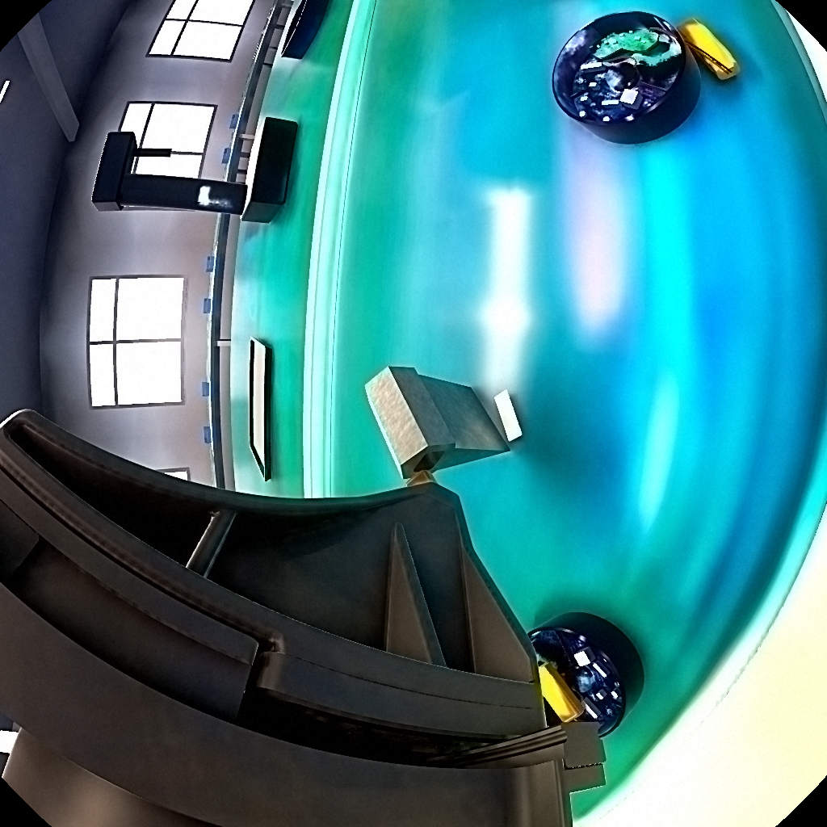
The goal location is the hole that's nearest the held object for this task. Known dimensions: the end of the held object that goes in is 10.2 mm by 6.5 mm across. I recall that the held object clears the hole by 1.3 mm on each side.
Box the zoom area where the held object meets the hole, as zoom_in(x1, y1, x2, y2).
zoom_in(360, 410, 470, 520)
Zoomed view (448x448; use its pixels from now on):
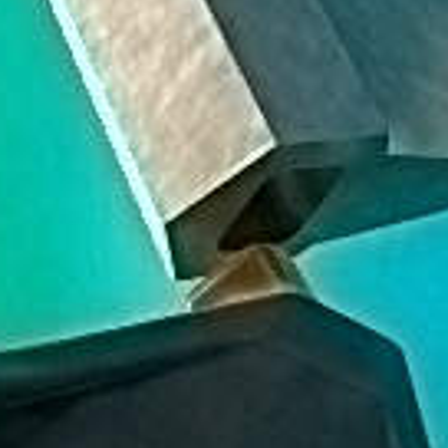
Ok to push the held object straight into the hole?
No. Swing the held object's rear end 5.6° left, pivoting on its leading end. Turn it 34.5° counterclockwise, as seen from its rear end. Shift the held object 6 mm right. Then guide it straight in.
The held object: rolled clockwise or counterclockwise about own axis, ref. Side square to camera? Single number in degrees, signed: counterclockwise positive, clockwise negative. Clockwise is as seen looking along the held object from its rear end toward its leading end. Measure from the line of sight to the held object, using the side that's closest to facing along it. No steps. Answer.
+15.9
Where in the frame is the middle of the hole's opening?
x=279, y=210
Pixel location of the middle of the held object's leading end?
x=229, y=272
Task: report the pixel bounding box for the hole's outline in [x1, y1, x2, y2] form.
[207, 163, 353, 255]
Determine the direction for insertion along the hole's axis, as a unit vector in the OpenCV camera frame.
[-0.38, -0.76, 0.53]
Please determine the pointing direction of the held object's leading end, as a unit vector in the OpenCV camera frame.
[-0.47, -0.71, 0.53]
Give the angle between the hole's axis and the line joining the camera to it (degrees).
65.6
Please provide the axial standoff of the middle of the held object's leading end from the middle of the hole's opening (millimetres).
3
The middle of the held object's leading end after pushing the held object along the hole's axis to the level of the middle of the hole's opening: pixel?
x=214, y=241
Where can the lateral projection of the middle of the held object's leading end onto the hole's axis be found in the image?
x=294, y=241
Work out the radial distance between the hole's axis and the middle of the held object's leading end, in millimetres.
6
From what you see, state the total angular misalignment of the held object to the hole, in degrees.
5.6
